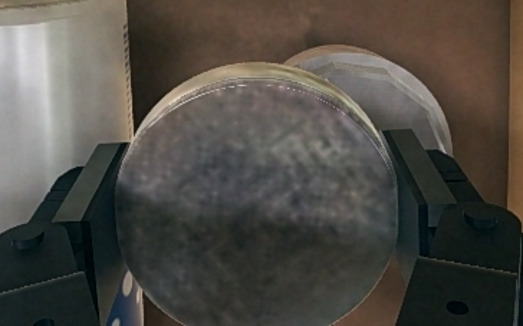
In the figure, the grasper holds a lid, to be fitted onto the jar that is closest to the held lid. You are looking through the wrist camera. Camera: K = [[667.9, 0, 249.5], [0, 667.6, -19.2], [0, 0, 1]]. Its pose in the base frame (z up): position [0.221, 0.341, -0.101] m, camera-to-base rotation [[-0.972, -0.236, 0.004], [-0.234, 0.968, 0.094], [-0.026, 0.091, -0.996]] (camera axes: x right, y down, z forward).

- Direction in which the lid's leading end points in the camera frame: [0.01, -0.16, 0.99]

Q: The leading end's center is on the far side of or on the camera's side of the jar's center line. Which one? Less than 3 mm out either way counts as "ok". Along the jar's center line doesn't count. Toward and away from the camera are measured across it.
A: Camera's side

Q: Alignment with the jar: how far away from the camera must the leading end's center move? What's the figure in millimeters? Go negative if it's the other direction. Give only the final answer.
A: 7.0
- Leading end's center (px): [256, 189]
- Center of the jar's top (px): [349, 169]

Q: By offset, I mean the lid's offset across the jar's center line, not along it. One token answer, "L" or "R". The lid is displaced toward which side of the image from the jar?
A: L

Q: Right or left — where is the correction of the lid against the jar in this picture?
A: Right
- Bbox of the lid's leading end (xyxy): [123, 60, 389, 310]
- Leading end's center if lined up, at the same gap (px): [362, 207]
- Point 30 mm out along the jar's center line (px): [368, 225]
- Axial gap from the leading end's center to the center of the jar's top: 21.6 mm

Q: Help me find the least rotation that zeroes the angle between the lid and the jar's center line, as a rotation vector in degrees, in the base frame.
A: [3, 2, 0]
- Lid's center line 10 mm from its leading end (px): [256, 212]

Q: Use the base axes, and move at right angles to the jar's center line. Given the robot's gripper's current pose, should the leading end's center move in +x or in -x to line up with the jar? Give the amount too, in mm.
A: 22.6 mm -x
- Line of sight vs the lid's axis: 26 deg

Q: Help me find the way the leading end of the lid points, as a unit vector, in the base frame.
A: [0.03, -0.06, -1.00]
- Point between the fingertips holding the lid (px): [256, 182]
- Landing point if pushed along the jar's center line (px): [258, 153]

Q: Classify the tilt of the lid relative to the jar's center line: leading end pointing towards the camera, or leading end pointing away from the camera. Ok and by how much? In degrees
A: 4 deg towards
